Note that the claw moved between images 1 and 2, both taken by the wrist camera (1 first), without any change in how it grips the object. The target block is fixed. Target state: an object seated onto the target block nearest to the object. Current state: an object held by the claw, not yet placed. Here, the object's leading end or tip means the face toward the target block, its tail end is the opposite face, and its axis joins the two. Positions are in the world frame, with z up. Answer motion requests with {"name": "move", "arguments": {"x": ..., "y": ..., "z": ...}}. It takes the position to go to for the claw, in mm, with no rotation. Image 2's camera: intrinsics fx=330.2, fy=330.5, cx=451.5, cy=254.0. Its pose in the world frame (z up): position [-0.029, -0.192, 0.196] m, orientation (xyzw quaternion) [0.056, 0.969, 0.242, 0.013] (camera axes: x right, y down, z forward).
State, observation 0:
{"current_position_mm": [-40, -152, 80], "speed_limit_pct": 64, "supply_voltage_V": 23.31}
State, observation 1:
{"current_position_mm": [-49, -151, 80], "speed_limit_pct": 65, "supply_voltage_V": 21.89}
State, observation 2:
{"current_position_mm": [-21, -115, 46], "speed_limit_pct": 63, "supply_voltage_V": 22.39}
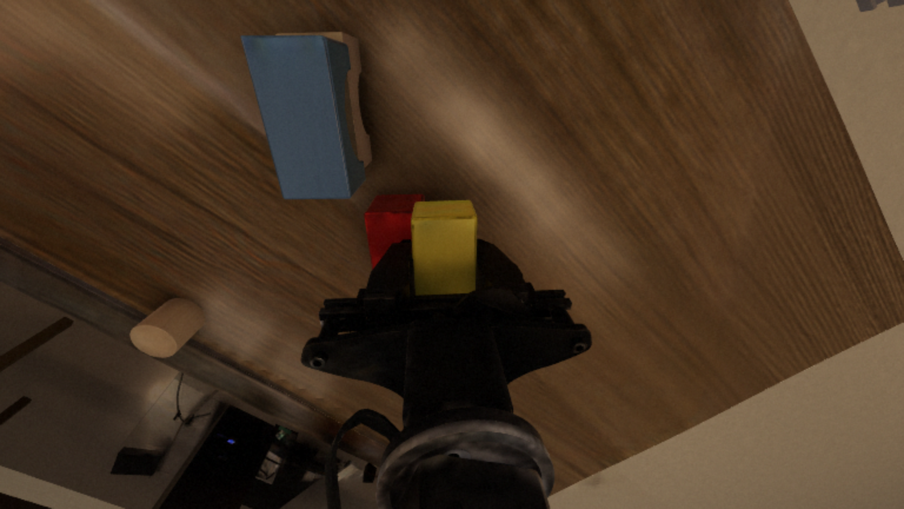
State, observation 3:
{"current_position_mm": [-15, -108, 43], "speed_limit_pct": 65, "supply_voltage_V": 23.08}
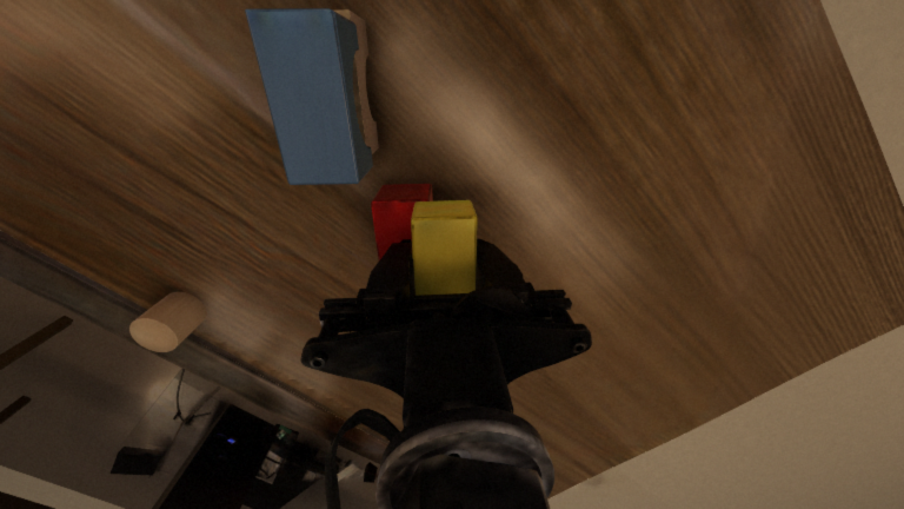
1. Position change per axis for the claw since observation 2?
[6, 7, -3]
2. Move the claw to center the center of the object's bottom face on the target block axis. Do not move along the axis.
{"name": "move", "arguments": {"x": 7, "y": -109, "z": 43}}
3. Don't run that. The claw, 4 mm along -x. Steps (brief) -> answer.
Now at [-15, -108, 43]
Move by [-4, 0, 0]
x: -15 - 4 = -19
y: -108 + 0 = -108
z: 43 + 0 = 43
So: {"name": "move", "arguments": {"x": -19, "y": -108, "z": 43}}
